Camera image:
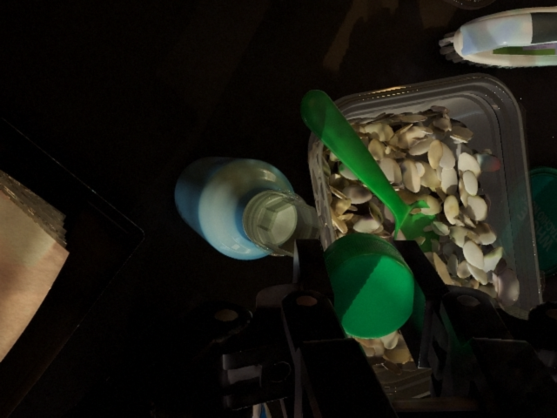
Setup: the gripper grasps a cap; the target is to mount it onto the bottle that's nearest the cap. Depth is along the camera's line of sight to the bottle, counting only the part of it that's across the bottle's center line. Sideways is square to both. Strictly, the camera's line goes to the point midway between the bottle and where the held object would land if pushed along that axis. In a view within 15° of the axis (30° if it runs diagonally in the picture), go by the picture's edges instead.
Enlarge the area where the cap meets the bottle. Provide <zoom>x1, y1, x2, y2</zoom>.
<zoom>240, 160, 440, 360</zoom>
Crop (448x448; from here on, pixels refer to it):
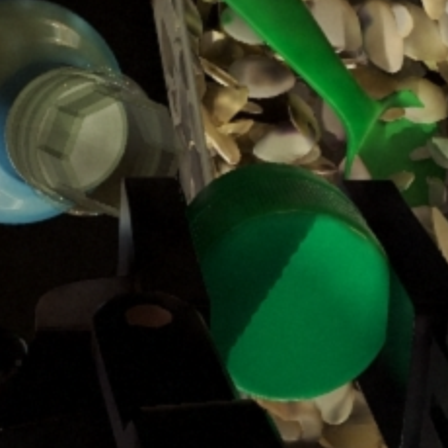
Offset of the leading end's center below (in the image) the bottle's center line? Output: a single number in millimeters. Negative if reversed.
4
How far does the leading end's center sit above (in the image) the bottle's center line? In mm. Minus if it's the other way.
-4
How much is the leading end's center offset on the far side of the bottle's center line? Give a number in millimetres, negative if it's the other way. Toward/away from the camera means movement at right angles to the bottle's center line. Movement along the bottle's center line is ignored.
9
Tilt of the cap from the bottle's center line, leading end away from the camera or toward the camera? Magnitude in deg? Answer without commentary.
11° away
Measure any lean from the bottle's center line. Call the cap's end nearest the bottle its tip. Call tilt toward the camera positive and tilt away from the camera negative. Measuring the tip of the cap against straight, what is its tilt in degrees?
-11°
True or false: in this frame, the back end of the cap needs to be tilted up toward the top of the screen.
True
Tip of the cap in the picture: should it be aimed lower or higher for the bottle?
lower
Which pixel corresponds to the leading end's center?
(265, 252)
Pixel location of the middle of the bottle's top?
(123, 155)
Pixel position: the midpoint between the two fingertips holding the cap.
(251, 242)
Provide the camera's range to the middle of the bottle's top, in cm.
19.7 cm
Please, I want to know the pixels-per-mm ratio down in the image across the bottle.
6.3
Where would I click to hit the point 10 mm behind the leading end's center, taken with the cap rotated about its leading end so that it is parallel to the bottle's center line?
(301, 270)
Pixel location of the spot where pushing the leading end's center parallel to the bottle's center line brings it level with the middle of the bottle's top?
(161, 202)
